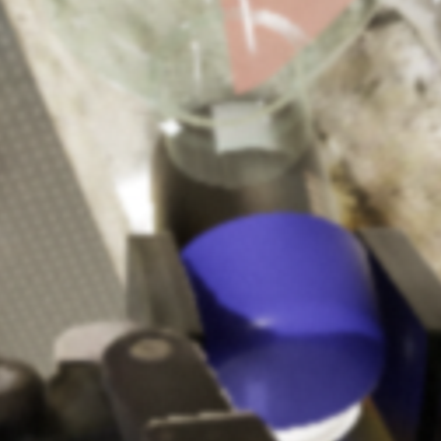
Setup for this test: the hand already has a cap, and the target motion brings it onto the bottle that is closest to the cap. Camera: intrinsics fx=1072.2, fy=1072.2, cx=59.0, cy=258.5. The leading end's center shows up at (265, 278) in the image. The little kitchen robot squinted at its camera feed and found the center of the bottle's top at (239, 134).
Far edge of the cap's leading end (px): (273, 336)
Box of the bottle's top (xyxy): [166, 75, 313, 187]
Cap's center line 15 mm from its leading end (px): (279, 358)
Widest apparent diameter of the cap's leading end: 205 px
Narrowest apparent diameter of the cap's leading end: 124 px
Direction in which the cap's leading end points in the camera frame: [-0.02, -0.76, 0.64]
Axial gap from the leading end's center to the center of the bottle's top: 32.3 mm
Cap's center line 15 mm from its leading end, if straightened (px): (276, 355)
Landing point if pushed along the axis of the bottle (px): (244, 142)
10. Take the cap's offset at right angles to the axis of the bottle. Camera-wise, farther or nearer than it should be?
Farther
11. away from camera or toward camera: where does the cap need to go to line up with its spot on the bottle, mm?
toward camera, 2.1 mm
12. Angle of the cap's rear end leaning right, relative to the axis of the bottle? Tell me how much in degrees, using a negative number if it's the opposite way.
1
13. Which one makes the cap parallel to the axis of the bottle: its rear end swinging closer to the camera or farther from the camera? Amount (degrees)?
3° closer
